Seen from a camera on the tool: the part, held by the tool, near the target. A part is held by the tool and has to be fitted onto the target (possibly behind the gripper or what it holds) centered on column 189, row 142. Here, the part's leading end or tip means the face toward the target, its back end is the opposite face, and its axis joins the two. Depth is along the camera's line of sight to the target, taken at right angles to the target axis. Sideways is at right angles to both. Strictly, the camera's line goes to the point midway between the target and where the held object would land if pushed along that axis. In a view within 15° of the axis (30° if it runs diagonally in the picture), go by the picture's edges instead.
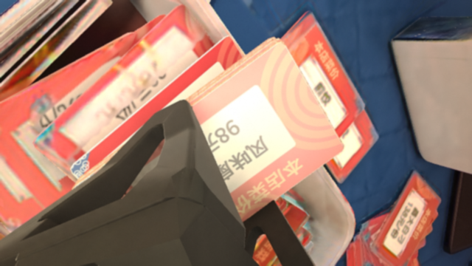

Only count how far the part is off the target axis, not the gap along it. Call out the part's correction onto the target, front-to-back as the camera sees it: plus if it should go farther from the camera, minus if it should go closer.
-0.8 mm
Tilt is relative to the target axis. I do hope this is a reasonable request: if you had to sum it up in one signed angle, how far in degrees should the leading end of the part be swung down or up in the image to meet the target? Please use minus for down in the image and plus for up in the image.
-17°
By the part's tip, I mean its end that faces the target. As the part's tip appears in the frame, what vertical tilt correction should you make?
Tip tilted down
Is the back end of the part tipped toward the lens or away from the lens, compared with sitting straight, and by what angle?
Toward the lens, 6°
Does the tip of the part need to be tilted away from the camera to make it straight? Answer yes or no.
no
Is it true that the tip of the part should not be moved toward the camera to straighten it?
No
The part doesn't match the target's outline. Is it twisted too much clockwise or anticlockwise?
anticlockwise
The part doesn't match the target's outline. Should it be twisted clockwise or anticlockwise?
clockwise
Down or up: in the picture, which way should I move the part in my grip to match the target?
up
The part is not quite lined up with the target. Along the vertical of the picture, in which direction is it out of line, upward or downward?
Downward
